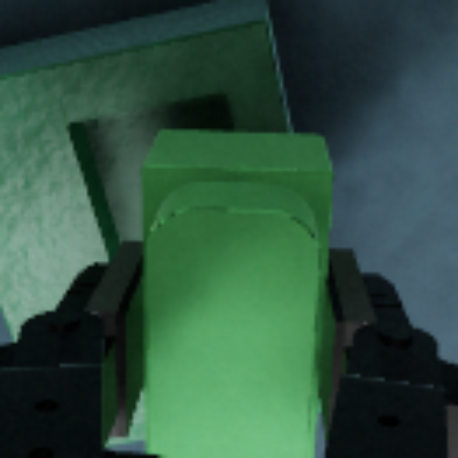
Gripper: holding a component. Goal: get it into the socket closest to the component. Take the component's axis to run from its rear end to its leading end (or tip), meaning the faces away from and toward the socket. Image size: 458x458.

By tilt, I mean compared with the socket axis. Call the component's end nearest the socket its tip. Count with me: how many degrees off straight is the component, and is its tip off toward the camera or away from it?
4 degrees, away from the camera.
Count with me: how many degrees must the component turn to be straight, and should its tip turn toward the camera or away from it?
4 degrees, toward the camera.
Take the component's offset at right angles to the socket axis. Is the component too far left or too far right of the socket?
right
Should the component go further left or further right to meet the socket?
left
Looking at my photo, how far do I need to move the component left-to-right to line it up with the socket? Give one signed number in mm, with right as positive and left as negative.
-12.4 mm
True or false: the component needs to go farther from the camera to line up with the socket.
True
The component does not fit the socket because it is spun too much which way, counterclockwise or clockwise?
clockwise
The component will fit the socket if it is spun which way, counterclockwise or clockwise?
counterclockwise
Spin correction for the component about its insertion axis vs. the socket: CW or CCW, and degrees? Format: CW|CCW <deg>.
CCW 14
